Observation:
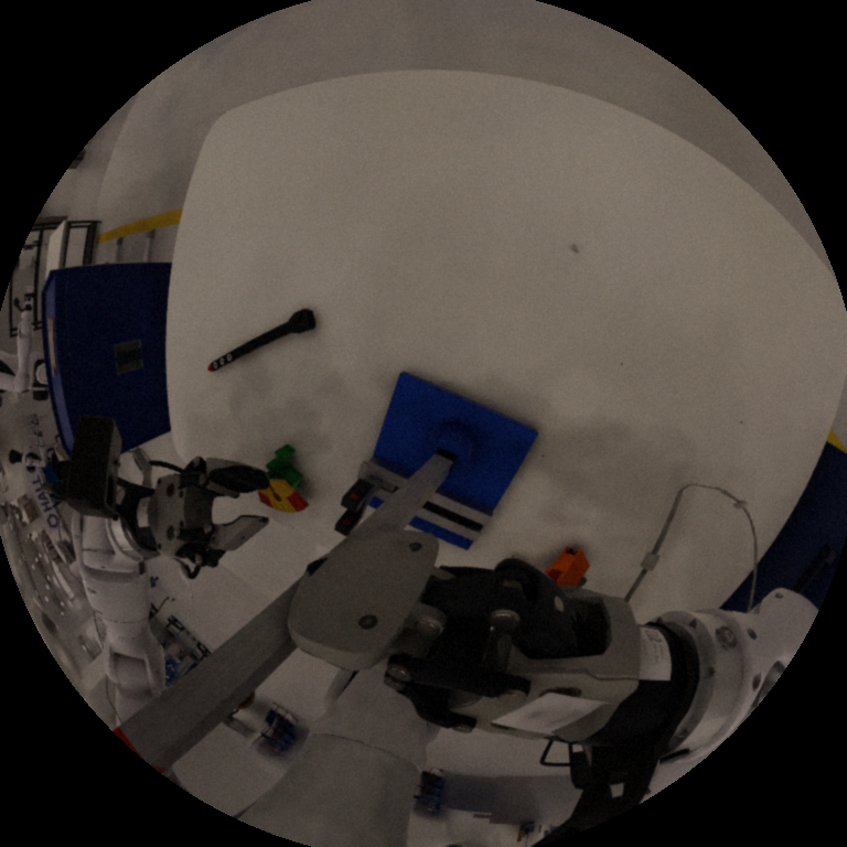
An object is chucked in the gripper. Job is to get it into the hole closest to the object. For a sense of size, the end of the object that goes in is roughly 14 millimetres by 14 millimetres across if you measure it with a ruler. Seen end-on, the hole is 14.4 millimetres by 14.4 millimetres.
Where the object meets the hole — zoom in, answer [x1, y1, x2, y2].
[400, 400, 520, 520]
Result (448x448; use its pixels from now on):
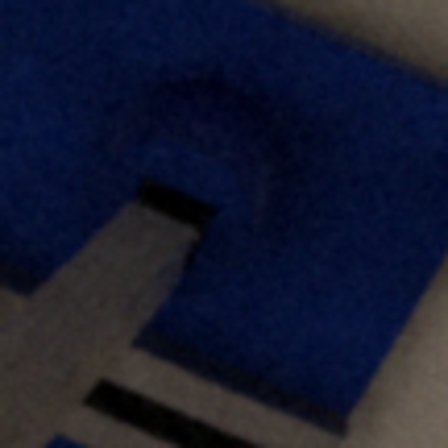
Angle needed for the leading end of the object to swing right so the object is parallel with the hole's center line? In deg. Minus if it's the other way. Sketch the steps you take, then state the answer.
Leading end at (154, 243)
50 mm back along its center line: (46, 361)
If it were straight, that would be at (90, 383)
The difference has a component of 50.1 px left
At about 6.33 px/mm, that's 50.1 / 6.33 = 7.9 mm
Its rear end leans asin(7.9 / 50) = 9° that way, so its leading end points right
=> -9
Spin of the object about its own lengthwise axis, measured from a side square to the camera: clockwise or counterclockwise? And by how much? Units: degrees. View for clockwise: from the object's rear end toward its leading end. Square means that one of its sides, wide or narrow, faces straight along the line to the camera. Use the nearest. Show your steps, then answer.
Across its leading end, its midline runs from (122, 229) to (186, 258)
Square to the camera, that would run from (127, 219) to (180, 267)
So it's rolled about 21° counterclockwise
=> 21° counterclockwise
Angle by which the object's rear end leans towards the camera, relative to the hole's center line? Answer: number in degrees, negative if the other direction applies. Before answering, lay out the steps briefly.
If it were straight, the object would be seen about 29° from end-on
It's seen about 30° from end-on
Its rear end leans 30 - 29 = 1° away from the camera, so its leading end points towards the camera
=> -1
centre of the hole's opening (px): (165, 223)
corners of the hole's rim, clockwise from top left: (145, 178), (213, 209), (185, 268), (118, 238)
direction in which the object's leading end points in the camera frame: [0.39, -0.25, 0.88]
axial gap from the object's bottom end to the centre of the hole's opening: 9.7 mm
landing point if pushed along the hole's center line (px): (163, 222)
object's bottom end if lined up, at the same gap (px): (156, 245)
